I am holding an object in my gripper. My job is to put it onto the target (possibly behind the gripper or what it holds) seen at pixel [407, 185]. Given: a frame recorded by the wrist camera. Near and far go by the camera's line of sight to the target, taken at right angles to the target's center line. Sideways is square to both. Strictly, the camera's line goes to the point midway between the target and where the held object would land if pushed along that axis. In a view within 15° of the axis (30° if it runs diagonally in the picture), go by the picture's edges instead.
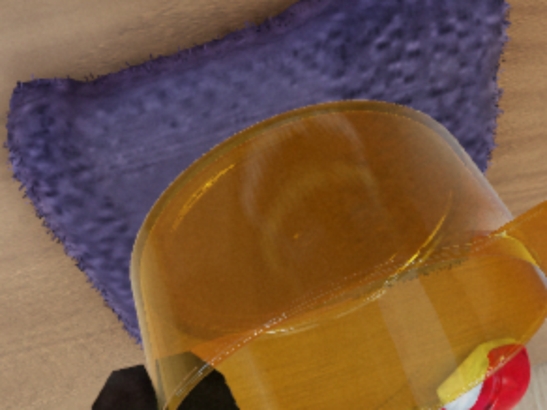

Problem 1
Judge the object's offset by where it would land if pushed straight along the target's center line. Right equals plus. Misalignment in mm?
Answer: -27 mm
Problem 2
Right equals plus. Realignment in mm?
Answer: 27 mm
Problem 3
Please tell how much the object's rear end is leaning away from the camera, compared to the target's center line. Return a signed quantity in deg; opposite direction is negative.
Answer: 1
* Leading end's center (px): (304, 236)
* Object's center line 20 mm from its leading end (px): (336, 308)
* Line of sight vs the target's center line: 55°
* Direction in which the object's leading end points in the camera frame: [-0.24, -0.83, 0.51]
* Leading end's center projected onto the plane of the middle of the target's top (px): (299, 226)
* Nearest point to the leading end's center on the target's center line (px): (413, 194)
